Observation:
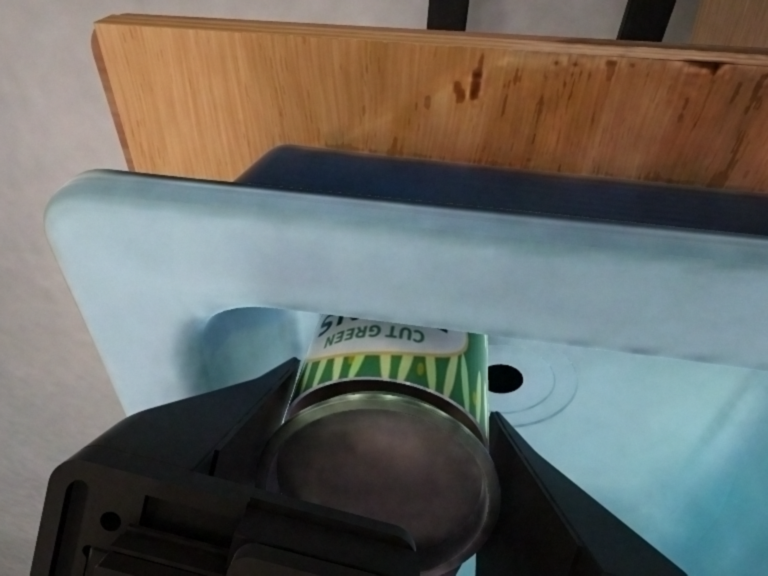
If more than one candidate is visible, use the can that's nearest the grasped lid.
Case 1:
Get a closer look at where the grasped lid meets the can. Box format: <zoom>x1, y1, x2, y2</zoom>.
<zoom>160, 236, 500, 576</zoom>
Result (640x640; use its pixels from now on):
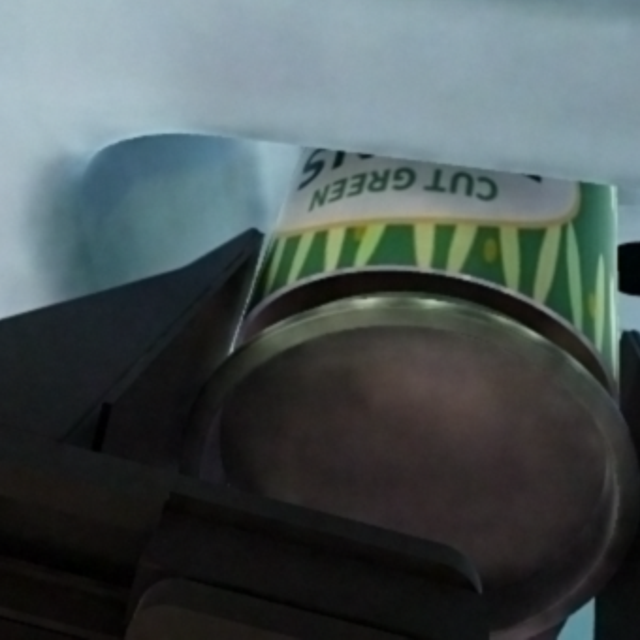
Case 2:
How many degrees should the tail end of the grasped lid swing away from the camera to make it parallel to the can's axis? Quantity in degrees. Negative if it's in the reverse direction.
16.1
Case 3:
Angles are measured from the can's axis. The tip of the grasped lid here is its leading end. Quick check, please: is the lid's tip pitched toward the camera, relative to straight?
No
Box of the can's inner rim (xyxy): [240, 270, 612, 493]
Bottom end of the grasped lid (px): [411, 449]
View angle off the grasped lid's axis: 43.8°
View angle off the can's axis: 56.9°
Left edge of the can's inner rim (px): [238, 361]
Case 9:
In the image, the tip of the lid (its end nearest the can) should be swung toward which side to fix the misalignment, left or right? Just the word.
right
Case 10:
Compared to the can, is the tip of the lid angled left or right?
Left.
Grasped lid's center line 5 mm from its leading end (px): [409, 475]
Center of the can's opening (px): [421, 394]
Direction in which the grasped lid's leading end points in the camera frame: [0.07, -0.40, 0.91]
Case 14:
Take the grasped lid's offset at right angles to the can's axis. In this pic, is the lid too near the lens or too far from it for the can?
Too near
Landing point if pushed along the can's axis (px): [421, 390]
